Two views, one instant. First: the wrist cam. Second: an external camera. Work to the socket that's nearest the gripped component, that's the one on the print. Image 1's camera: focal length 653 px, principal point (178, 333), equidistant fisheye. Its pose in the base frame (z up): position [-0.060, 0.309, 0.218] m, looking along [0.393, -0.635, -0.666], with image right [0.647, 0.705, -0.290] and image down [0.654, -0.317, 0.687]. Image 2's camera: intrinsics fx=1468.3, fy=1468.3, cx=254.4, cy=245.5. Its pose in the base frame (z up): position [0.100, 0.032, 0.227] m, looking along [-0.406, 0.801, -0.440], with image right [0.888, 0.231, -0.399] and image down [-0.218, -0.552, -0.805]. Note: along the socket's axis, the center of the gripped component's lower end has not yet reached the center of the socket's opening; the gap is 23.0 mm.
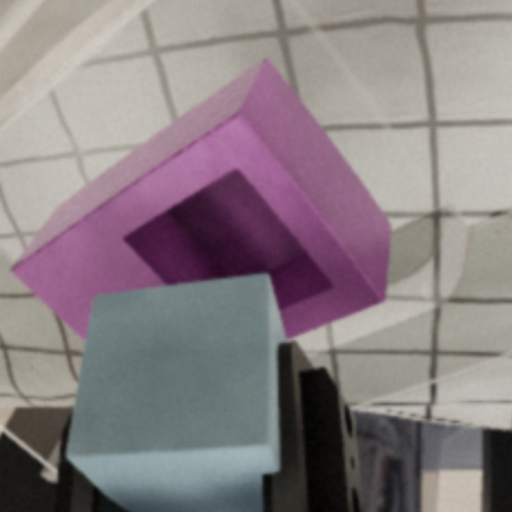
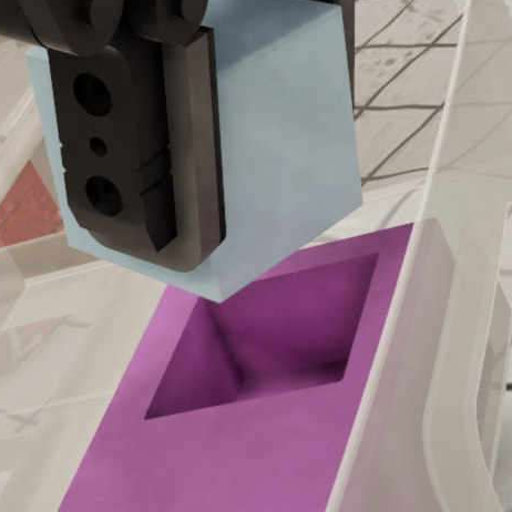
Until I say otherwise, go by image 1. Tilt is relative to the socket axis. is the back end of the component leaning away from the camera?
yes
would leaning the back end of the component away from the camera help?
no
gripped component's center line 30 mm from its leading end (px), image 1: (192, 466)
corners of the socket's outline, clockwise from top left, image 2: (199, 294), (380, 251), (342, 381), (142, 420)
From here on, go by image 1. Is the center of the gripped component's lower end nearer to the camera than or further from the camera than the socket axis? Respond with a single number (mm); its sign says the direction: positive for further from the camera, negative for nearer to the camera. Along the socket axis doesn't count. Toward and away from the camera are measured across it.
1.6
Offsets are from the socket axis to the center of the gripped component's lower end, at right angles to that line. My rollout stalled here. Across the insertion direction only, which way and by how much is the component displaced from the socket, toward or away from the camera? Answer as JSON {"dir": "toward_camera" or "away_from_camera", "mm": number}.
{"dir": "away_from_camera", "mm": 1.6}
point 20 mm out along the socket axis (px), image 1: (203, 319)
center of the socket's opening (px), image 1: (226, 261)
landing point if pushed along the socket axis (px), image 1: (227, 267)
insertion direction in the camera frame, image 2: [0.40, 0.80, 0.44]
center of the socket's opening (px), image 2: (264, 333)
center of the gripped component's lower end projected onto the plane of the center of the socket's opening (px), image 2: (271, 335)
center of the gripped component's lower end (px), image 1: (200, 334)
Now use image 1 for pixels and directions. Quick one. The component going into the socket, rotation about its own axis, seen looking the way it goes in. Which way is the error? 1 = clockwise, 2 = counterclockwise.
1
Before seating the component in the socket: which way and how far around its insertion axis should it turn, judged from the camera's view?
counterclockwise 28°
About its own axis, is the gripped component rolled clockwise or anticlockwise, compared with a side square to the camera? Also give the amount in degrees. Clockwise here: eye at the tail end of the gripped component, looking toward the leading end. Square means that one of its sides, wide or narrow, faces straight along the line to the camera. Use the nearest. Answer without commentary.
anticlockwise, 17 degrees
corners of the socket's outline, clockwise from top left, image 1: (121, 238), (237, 167), (334, 287), (216, 337)
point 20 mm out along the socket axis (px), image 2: (217, 240)
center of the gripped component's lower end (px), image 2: (216, 226)
